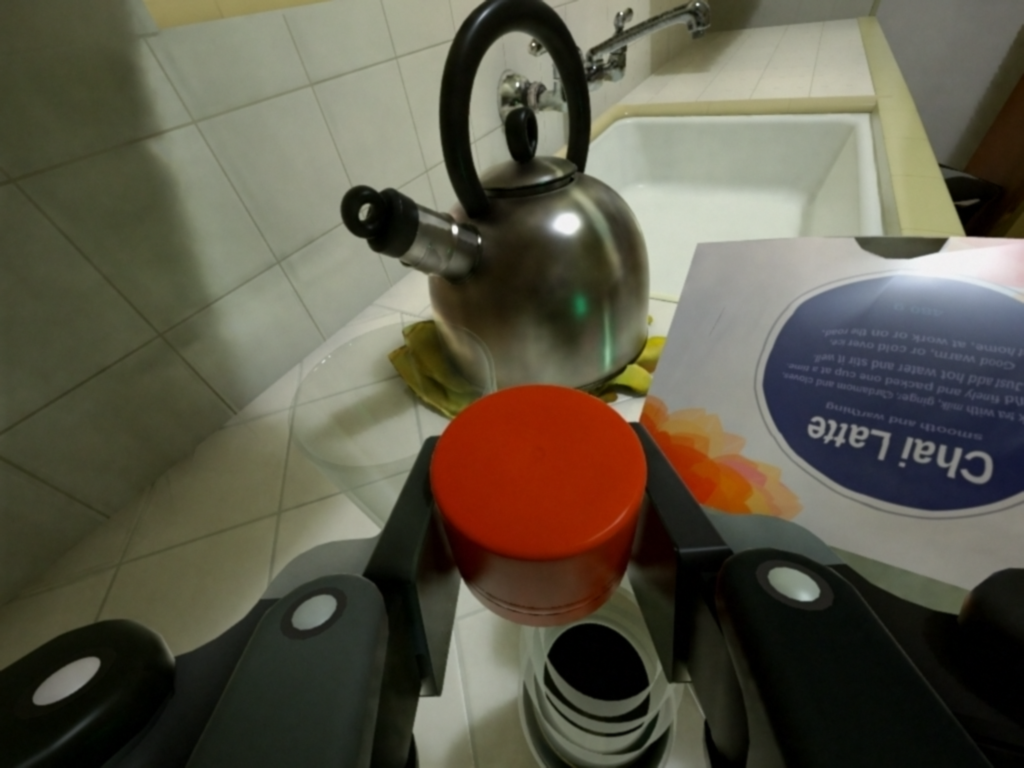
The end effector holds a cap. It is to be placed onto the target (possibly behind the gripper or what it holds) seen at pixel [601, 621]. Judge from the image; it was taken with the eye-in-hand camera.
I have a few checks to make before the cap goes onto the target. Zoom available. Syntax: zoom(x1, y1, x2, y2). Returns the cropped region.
zoom(360, 298, 830, 768)
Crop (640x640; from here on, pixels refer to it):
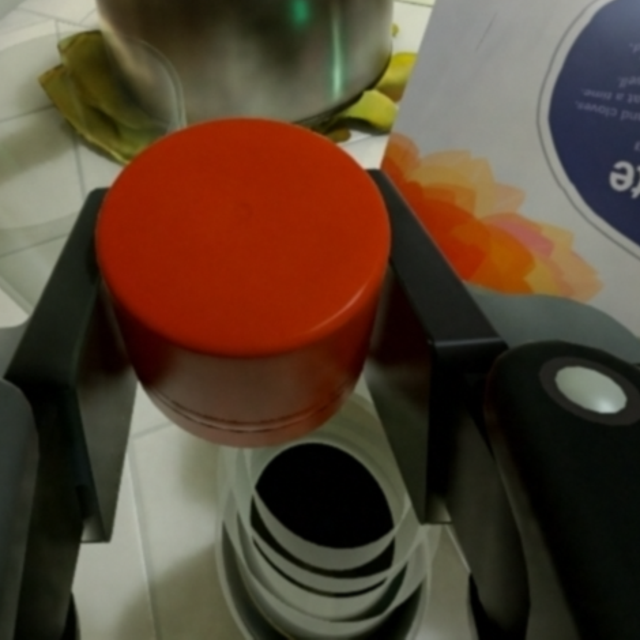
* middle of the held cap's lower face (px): [245, 317]
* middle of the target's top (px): [328, 440]
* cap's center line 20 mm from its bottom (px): [240, 224]
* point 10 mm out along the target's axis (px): [331, 415]
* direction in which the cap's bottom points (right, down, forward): [0.08, 0.75, 0.66]
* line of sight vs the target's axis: 14°
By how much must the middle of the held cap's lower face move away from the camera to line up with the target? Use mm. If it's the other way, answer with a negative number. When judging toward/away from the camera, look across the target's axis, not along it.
-13
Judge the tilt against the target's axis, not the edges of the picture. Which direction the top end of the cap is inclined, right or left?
It is inclined to the right.
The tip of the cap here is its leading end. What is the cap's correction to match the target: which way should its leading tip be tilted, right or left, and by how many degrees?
Right, 3 degrees
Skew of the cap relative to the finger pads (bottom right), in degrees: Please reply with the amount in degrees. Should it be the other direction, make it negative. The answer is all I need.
0
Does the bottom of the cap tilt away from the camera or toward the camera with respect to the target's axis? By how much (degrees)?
toward, 4°
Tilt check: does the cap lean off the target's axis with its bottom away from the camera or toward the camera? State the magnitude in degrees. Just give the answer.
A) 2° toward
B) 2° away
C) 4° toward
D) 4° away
C
